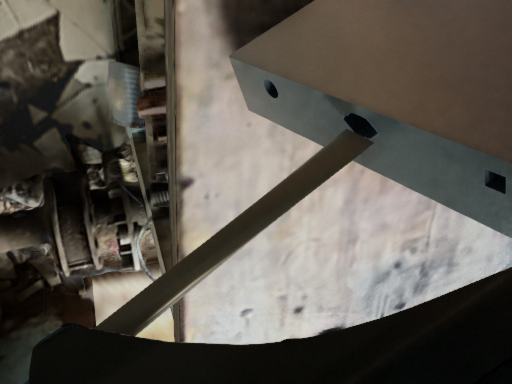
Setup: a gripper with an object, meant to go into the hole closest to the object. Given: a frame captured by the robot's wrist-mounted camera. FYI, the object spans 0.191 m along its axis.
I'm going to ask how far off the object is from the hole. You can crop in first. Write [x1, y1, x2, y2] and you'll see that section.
[240, 40, 430, 230]
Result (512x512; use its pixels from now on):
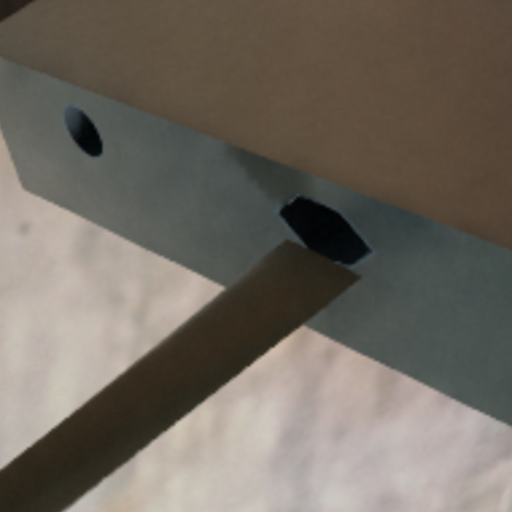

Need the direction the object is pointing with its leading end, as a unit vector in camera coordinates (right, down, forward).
[0.77, -0.60, 0.22]

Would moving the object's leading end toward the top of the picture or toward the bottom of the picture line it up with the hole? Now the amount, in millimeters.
up, 2.5 mm

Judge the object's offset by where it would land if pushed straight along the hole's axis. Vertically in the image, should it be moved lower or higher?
Higher

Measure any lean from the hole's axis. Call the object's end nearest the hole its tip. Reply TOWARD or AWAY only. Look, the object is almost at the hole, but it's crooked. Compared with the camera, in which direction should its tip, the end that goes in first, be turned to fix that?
AWAY

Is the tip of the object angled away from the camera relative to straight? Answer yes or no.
no

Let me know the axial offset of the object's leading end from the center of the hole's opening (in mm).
2.3 mm

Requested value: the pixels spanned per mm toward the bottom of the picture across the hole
8.3

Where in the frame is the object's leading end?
[323, 257]

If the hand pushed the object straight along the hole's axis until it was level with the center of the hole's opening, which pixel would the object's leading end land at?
[336, 247]

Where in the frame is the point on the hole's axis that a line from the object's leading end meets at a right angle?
[309, 241]

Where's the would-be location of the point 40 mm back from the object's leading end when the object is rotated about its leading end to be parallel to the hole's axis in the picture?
[71, 454]

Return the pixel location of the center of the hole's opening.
[323, 231]
